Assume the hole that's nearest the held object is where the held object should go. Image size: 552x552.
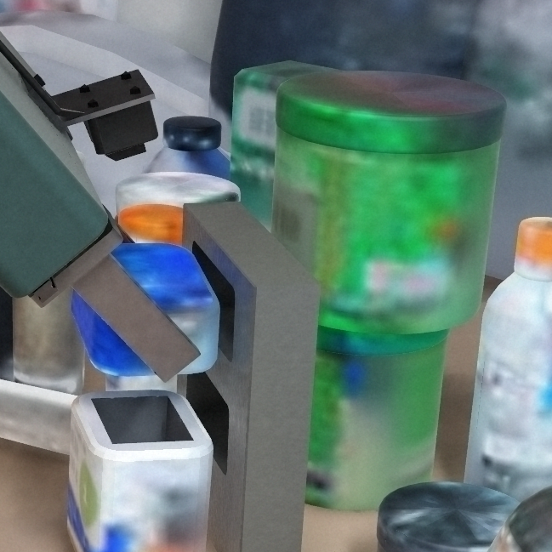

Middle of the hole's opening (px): [211, 299]
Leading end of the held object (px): [205, 304]
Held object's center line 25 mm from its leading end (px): [144, 308]
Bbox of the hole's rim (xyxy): [189, 238, 236, 366]
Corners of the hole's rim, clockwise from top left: [192, 238], [236, 290], [232, 366], [189, 307]
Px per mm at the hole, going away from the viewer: 0.6
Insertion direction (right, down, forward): [0.97, -0.07, 0.21]
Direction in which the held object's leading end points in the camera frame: [0.97, -0.08, 0.21]
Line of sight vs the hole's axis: 75°
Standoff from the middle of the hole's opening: 3.3 mm
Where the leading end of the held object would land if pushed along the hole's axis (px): [213, 304]
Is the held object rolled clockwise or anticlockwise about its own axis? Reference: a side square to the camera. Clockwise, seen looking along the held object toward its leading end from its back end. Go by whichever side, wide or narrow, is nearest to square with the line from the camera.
Clockwise
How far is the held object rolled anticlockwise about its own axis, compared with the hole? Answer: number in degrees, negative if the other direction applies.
-8
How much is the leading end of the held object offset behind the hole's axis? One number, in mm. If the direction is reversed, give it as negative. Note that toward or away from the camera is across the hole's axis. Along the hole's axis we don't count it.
-3.0
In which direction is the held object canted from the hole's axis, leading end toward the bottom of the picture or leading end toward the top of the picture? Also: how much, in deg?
Up, 1°
